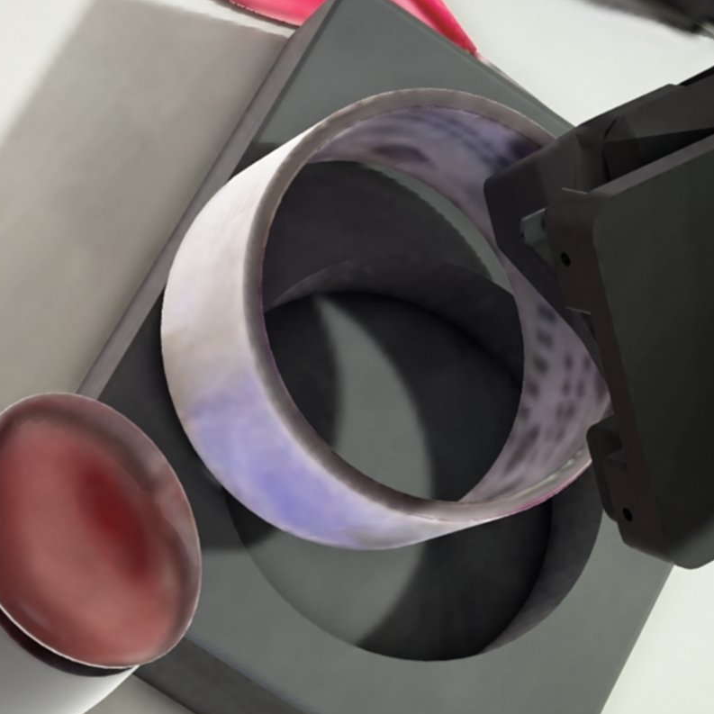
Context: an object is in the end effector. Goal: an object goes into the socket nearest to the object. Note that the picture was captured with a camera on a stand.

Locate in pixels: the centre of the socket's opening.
[415, 455]
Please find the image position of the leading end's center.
[354, 345]
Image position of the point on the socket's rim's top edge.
[414, 255]
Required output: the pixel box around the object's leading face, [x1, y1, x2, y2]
[162, 143, 538, 549]
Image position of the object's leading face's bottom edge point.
[348, 550]
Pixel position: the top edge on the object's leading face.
[360, 145]
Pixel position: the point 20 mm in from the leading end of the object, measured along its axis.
[397, 326]
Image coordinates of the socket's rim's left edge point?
[216, 436]
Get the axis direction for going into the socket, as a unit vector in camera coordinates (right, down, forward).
[-0.35, 0.24, 0.90]
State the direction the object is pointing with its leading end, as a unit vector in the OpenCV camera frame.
[-0.40, 0.16, 0.90]
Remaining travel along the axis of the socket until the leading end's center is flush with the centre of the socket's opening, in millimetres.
4.5 mm
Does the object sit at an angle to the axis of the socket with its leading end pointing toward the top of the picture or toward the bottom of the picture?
Up
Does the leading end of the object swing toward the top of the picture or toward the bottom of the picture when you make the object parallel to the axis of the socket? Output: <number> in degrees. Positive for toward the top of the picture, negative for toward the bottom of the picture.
-4.5
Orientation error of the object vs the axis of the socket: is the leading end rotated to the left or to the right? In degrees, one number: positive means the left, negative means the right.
3.1
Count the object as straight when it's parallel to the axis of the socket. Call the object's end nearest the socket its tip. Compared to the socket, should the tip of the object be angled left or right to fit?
Right.
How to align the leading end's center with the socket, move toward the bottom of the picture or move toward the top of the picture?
Down
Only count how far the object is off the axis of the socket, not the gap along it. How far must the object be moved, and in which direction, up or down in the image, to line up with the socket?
19.5 mm down
